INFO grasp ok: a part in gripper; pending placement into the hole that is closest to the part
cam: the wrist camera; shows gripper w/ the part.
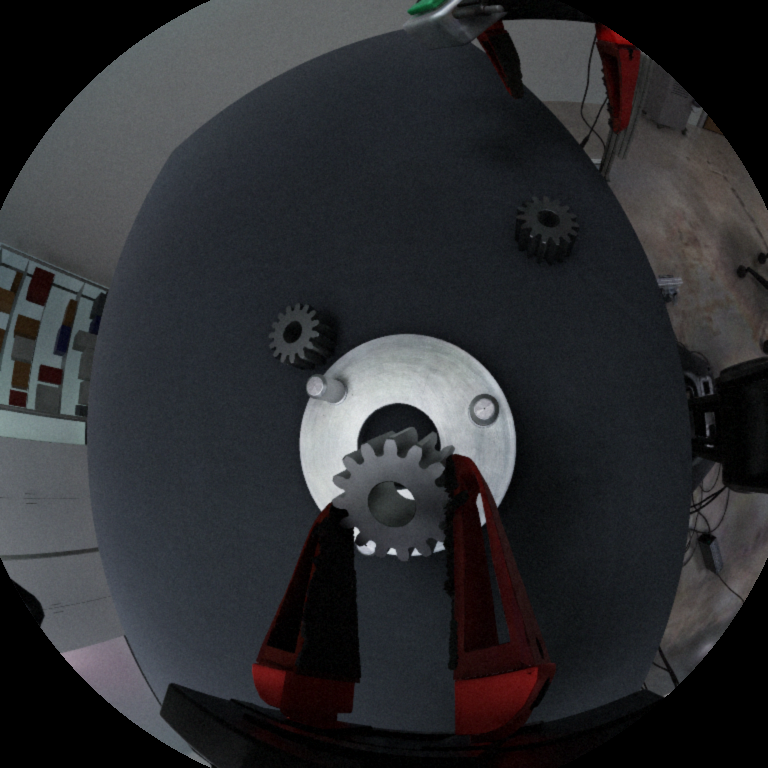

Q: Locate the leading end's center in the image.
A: [412, 481]
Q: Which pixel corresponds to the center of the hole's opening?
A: [397, 446]
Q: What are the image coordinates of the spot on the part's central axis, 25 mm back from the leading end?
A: [391, 504]
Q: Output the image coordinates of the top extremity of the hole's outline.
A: [396, 403]
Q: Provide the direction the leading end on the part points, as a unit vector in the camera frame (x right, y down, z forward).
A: [0.35, 0.02, 0.94]
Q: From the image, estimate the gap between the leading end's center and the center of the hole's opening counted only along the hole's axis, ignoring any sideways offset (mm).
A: 55 mm
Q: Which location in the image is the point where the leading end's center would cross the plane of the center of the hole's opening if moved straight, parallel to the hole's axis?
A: [434, 465]
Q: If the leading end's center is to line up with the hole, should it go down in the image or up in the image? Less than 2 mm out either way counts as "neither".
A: up
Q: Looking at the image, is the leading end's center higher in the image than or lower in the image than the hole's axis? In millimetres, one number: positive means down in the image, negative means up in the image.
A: +11
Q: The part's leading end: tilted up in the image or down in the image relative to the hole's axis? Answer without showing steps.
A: up
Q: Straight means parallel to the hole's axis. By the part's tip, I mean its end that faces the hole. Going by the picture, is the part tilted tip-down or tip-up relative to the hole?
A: tip-up
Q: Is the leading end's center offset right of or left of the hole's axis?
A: right
